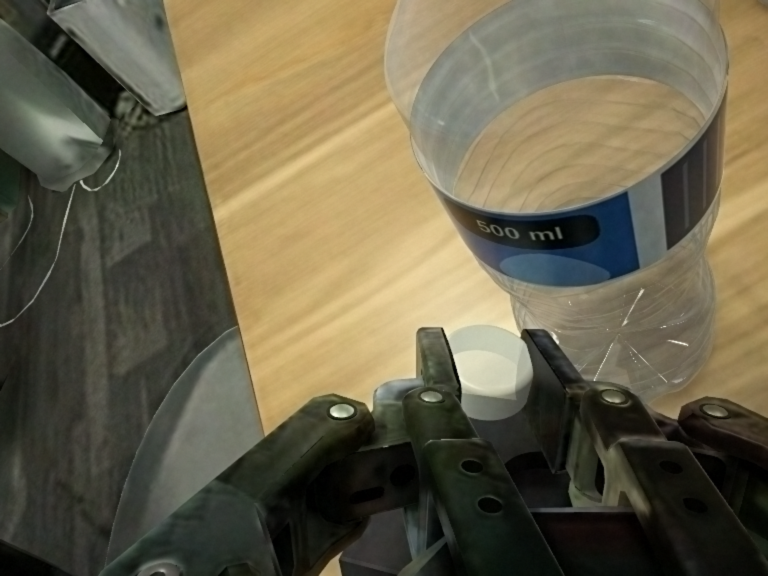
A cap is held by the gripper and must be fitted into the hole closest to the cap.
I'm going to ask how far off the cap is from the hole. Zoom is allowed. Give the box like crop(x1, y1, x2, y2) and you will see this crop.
crop(300, 206, 670, 576)
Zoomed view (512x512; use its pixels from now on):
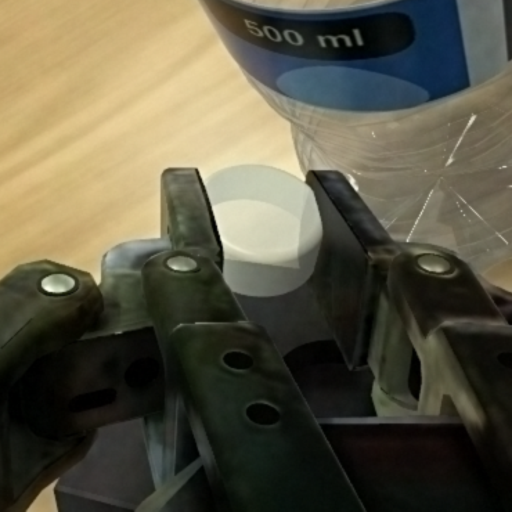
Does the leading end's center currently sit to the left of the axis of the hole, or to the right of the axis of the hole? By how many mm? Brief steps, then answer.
Leading end at (252, 245), hole at (336, 383)
Gap along the axis ≈ 33.9 mm
Pushed straight in, it lands at (259, 374)
Its miss has a component of 77.0 px to the left
Scale that way ≈ 4.8 px/mm
Offset = 77.0 / 4.8 = 16.0 mm
=> Left, 16.0 mm
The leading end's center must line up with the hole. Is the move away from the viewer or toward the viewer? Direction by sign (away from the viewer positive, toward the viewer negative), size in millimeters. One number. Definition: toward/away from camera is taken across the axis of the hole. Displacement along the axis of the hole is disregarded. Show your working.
Leading end at (252, 245), hole at (336, 383)
Gap along the axis ≈ 33.9 mm
Pushed straight in, it lands at (259, 374)
Its miss has a component of 6.0 px away from the viewer
Scale that way ≈ 3.43 px/mm
Offset = 6.0 / 3.43 = 1.7 mm
=> -1.7
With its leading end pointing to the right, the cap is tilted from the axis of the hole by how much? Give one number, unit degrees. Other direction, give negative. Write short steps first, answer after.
Leading end at (252, 245)
10 mm back along its center line: (259, 210)
If it were straight, that would be at (250, 202)
The difference has a component of 9.2 px to the right
At about 5.28 px/mm, that's 9.2 / 5.28 = 1.7 mm
Its rear end leans asin(1.7 / 10) = 10° that way, so its leading end points to the left
=> -10
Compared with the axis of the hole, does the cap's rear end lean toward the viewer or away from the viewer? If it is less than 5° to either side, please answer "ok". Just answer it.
Toward
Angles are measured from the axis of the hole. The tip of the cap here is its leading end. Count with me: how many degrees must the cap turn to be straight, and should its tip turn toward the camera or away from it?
12 degrees, toward the camera.
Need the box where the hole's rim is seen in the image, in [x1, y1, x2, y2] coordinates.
[273, 339, 402, 432]
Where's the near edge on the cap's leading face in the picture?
(248, 295)
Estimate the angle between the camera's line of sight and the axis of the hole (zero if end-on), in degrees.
46°
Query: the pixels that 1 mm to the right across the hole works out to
4.9
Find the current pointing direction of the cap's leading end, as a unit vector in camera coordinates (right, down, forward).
[-0.02, 0.77, 0.64]
